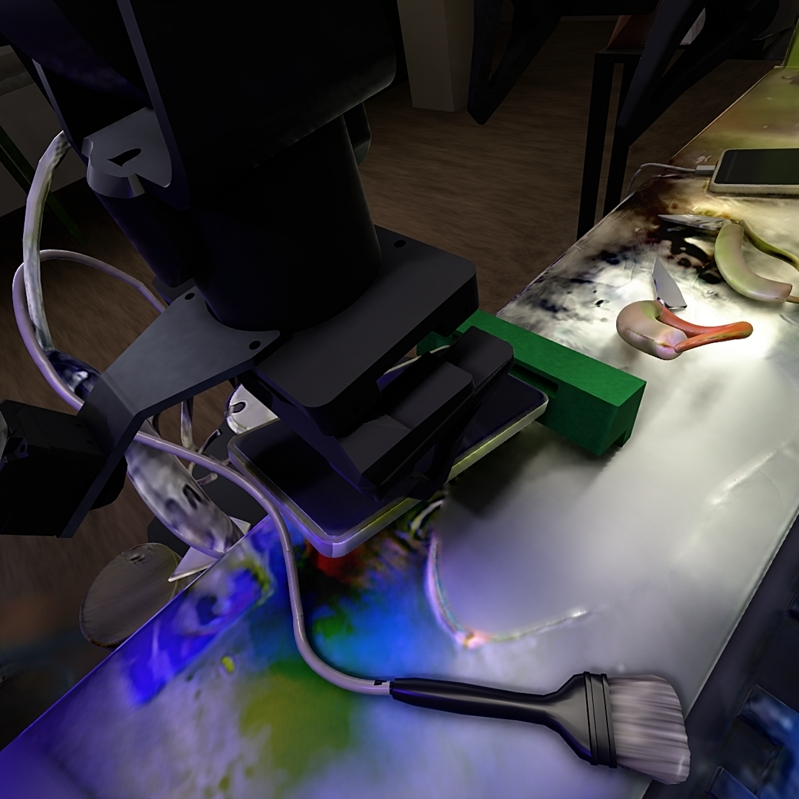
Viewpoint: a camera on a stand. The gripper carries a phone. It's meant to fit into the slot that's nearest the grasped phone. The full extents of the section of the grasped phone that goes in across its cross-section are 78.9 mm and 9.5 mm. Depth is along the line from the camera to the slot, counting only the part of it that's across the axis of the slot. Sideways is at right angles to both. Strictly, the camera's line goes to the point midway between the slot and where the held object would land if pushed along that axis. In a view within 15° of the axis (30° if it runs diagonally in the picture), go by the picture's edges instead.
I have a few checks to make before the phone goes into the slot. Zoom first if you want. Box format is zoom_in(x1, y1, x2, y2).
zoom_in(220, 160, 700, 640)
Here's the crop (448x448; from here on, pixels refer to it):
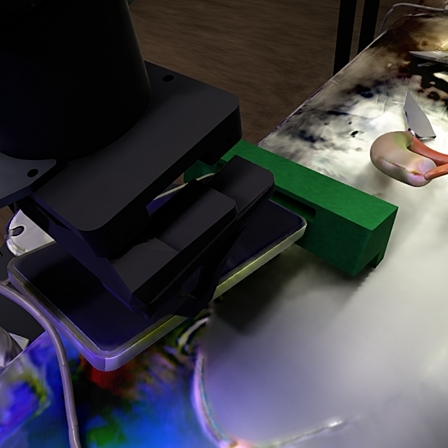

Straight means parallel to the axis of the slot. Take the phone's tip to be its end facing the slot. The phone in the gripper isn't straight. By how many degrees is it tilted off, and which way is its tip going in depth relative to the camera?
3°, tip away from the camera

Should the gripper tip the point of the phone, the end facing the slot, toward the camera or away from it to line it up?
Toward the camera

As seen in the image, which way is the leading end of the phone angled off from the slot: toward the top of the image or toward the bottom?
bottom

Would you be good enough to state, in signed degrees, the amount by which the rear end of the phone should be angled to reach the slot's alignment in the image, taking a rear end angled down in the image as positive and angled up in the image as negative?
+2°

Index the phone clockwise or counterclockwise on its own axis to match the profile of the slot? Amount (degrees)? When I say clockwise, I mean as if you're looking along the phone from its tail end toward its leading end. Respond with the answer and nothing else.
1 degree counterclockwise

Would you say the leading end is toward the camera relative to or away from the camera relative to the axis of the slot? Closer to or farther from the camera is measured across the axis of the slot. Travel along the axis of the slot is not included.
Away

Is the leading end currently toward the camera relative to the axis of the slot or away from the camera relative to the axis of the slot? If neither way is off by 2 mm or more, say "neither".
Away

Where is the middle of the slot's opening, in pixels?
(261,190)

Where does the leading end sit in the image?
(259,199)

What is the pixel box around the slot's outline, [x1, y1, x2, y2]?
[215, 161, 316, 223]

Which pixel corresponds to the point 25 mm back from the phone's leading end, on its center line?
(236,211)

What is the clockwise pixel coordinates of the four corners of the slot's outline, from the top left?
(217,161), (316,209), (312,223), (215,173)

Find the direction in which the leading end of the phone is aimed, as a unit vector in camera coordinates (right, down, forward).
[0.71, -0.35, 0.61]

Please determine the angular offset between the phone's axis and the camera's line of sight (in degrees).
40

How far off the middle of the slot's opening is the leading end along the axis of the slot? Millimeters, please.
2 mm

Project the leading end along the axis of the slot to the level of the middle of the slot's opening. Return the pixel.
(260,198)
